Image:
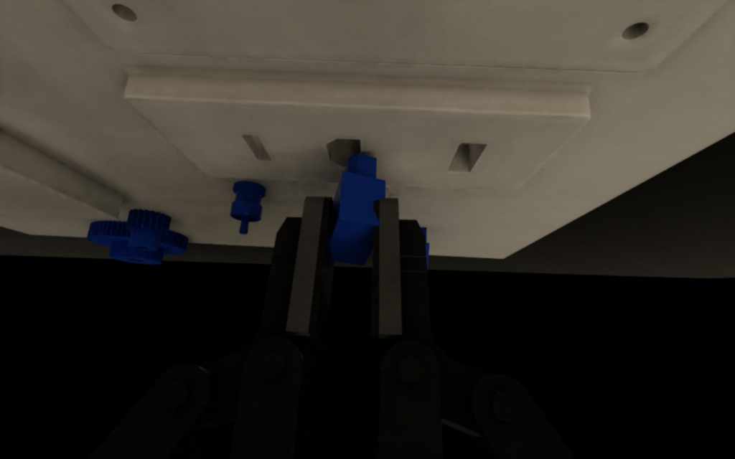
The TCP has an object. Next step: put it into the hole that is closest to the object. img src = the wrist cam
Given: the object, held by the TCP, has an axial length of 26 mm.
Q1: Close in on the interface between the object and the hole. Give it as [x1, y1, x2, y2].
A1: [250, 90, 420, 260]
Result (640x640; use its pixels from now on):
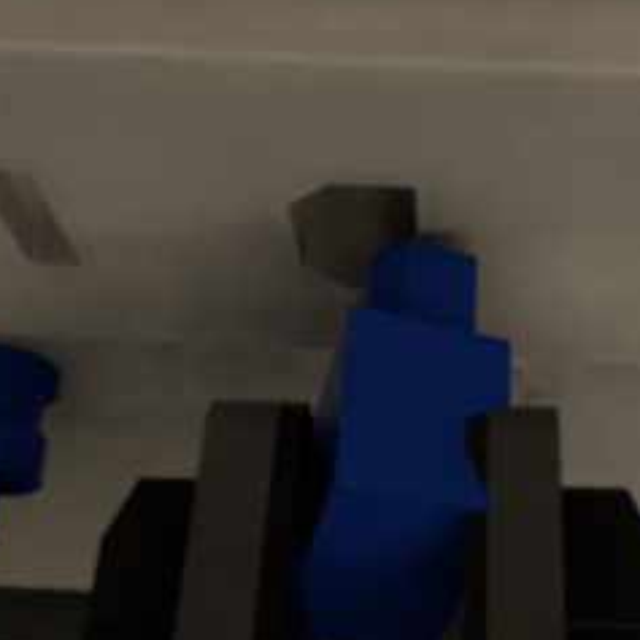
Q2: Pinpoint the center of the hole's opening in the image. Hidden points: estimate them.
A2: [356, 242]
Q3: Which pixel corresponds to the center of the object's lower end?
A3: [402, 314]
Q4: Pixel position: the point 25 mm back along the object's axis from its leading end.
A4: [386, 565]
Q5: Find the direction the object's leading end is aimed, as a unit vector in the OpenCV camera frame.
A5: [0.03, -0.82, 0.57]
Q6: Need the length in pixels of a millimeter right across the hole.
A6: 12.1
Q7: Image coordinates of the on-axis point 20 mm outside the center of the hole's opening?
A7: [338, 472]
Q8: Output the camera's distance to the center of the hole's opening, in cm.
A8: 11.7 cm
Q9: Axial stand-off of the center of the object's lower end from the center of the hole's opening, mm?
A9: 5.5 mm
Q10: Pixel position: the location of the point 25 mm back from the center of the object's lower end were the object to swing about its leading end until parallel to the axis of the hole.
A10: [382, 608]
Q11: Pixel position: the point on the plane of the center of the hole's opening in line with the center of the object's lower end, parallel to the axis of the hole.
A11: [406, 254]
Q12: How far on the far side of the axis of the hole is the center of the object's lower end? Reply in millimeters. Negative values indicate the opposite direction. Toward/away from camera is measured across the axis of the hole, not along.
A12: 1.5
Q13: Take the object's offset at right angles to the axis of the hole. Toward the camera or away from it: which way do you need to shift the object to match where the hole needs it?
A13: Toward
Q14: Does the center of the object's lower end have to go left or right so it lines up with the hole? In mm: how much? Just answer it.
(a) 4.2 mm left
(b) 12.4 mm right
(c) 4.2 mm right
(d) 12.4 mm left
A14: a
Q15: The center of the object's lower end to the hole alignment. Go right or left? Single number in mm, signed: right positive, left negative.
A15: -4.2
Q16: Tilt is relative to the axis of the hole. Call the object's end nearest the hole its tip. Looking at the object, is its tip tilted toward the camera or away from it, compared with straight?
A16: away
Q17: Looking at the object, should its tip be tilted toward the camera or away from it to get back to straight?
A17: toward
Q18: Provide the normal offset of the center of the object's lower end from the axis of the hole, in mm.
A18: 4.5 mm
